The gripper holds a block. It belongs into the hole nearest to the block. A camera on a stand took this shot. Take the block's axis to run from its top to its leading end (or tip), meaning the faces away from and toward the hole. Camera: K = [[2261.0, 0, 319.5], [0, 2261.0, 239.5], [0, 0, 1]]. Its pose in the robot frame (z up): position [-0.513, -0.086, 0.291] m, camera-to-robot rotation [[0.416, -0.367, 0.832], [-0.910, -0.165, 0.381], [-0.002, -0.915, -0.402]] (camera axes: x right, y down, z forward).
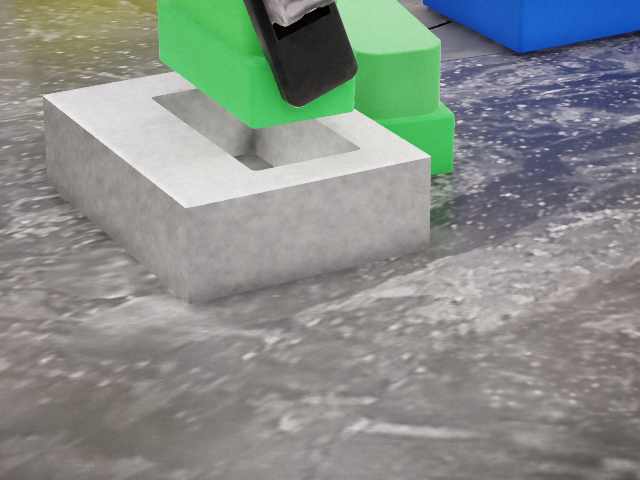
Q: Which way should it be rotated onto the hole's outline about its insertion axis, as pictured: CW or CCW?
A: CCW
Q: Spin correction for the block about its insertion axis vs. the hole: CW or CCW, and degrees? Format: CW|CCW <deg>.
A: CCW 1.6
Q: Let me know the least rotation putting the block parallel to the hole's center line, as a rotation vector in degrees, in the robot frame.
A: [-1, 0, 0]
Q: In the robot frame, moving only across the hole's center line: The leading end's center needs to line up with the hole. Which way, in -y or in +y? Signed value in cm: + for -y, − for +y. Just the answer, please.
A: 0.44
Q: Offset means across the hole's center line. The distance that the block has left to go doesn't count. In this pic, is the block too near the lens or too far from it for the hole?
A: Too far
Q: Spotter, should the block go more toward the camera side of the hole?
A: Yes
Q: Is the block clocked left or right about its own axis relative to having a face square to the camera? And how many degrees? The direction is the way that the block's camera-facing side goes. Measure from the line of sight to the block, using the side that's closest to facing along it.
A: 25.5 degrees right
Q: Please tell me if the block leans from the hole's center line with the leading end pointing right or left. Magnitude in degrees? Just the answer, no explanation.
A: 0.6 degrees left
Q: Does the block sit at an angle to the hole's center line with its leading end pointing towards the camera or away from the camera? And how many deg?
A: 0.1 degrees away
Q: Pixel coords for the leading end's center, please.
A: (253, 84)
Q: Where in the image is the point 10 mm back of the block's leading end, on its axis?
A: (253, 50)
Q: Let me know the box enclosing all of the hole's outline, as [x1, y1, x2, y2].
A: [149, 78, 362, 171]
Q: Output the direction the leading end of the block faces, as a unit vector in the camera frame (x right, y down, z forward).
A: [-0.01, 0.91, 0.40]
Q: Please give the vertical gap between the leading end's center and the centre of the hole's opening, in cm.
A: 0.73
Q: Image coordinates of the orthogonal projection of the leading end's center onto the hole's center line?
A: (252, 97)
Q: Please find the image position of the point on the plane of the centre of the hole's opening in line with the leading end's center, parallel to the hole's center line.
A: (254, 109)
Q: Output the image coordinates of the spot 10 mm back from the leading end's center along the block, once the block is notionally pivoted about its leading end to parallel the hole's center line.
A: (253, 50)
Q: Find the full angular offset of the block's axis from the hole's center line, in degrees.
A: 0.6
